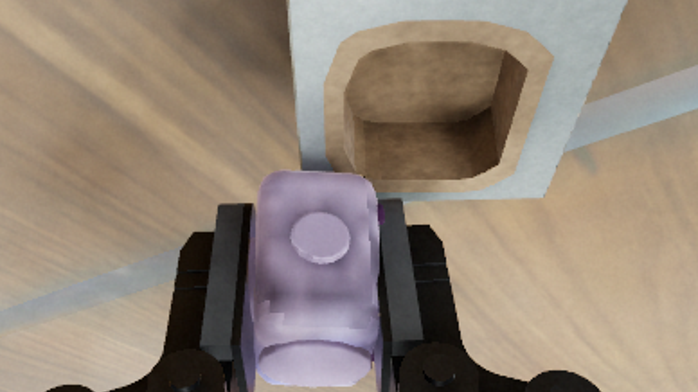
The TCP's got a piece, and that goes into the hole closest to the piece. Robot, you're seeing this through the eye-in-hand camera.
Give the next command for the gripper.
Shift the piece 22.6 mm right and 21.8 mm to the near side. Then guide it straight in.

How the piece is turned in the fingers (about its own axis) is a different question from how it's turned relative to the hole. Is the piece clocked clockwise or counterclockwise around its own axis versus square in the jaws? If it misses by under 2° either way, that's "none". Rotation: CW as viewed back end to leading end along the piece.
Clockwise
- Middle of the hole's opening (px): [428, 119]
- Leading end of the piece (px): [312, 209]
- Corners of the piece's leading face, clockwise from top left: [265, 163], [371, 166], [353, 248], [263, 246]
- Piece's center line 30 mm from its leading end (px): [314, 346]
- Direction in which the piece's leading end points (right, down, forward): [-0.01, -0.87, 0.50]
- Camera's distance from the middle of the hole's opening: 14.3 cm
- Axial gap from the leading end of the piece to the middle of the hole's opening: 4.0 mm
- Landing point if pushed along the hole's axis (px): [312, 192]
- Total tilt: 2°
